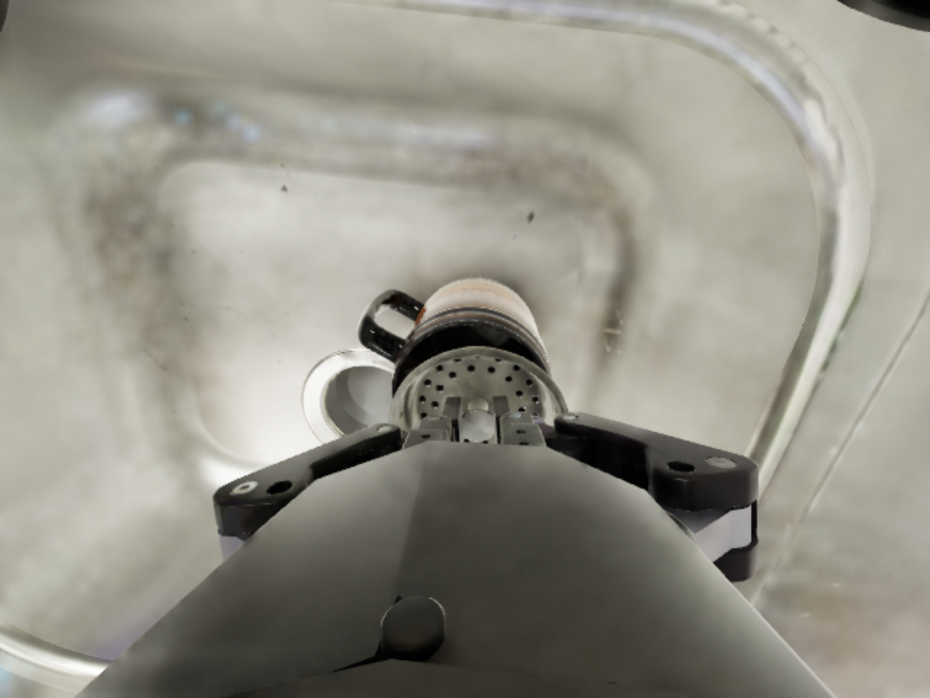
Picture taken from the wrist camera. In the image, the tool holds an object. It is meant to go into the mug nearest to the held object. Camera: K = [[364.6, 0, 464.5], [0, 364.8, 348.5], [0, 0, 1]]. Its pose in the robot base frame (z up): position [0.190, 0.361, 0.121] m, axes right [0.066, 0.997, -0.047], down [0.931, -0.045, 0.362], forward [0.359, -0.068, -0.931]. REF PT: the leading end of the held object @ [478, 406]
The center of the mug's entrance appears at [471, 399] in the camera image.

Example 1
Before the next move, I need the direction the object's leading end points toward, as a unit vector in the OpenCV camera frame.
[0.05, -0.40, 0.92]
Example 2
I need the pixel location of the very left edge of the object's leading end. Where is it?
[416, 403]
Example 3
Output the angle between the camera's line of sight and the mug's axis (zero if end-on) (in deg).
29
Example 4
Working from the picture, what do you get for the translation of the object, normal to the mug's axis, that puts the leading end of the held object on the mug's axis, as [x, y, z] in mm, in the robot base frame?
[-0.5, -3.7, 0.0]
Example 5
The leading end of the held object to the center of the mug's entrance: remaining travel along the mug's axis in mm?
6.5 mm
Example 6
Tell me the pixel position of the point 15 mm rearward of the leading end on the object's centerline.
[478, 423]
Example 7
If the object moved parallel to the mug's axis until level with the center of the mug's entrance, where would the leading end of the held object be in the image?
[478, 400]
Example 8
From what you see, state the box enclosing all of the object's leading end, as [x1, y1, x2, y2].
[417, 349, 541, 456]
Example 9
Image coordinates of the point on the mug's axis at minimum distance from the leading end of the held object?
[471, 406]
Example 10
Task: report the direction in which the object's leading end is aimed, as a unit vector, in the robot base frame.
[-0.04, 0.00, -1.00]
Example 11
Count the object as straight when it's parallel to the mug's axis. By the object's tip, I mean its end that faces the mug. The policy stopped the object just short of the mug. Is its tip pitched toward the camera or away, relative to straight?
Its tip is pitched toward the camera.
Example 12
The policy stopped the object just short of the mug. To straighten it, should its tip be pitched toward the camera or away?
Its tip should be pitched away from the camera.
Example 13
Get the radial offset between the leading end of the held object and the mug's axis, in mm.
3.8
